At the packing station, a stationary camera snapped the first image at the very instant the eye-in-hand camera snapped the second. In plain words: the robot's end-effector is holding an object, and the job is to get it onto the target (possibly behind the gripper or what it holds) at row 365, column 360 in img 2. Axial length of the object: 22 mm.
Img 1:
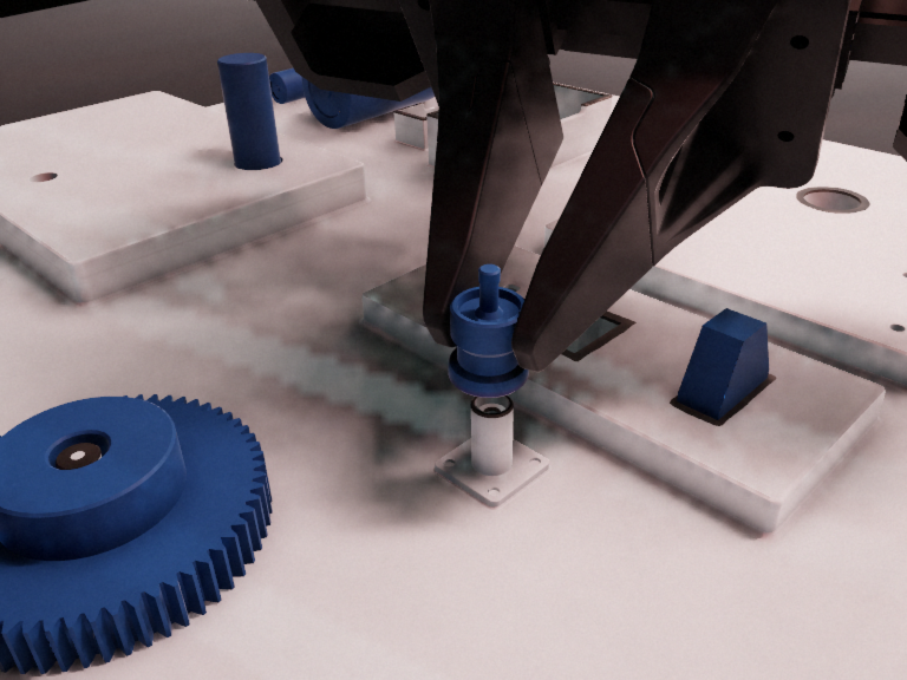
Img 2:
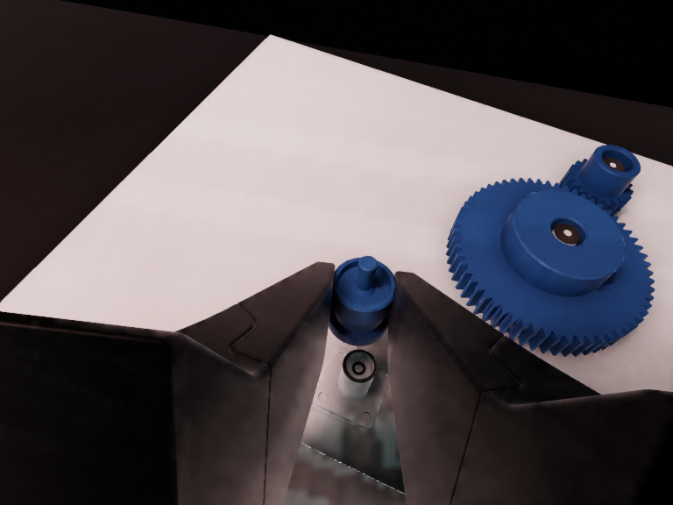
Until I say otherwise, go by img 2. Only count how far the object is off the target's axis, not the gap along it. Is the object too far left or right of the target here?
left

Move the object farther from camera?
No

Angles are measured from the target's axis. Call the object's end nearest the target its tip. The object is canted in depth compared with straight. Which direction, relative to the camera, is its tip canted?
Toward the camera

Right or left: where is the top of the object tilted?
left

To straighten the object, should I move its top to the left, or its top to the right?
Top to the right
